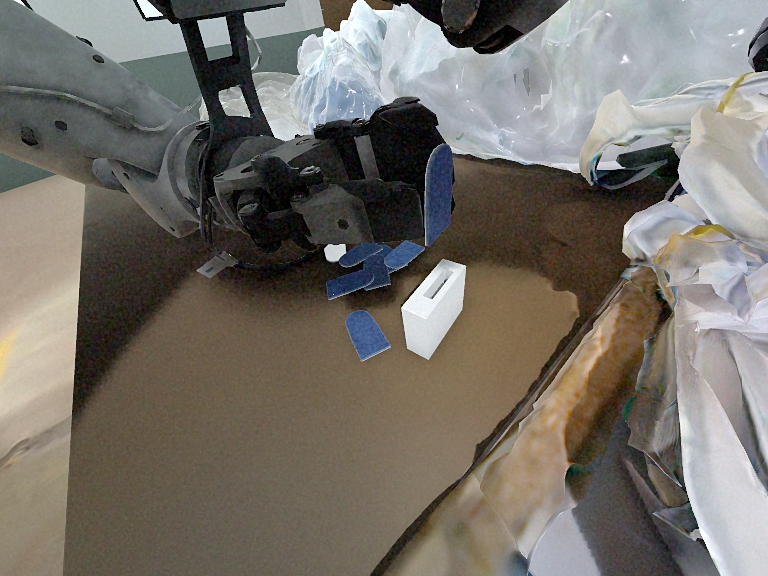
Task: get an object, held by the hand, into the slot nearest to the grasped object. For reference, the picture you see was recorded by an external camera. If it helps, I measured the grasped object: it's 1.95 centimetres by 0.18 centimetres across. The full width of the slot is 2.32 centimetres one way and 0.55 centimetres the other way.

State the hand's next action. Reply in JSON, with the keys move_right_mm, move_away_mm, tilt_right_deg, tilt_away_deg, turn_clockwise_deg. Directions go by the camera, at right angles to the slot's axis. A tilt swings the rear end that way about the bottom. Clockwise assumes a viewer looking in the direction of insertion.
{"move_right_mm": 0.2, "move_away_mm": 0.3, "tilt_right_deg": -1, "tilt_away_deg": 1, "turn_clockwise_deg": -1}
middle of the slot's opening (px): [438, 283]
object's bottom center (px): [438, 234]
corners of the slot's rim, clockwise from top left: [444, 268], [453, 272], [432, 299], [422, 295]
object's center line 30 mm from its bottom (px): [439, 166]
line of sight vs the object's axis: 55°
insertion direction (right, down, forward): [0.14, 0.71, 0.69]
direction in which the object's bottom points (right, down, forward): [0.13, 0.69, 0.71]
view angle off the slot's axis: 46°
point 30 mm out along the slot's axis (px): [438, 234]
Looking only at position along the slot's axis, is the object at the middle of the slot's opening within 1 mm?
no
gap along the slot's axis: 30 mm
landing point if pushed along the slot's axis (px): [438, 283]
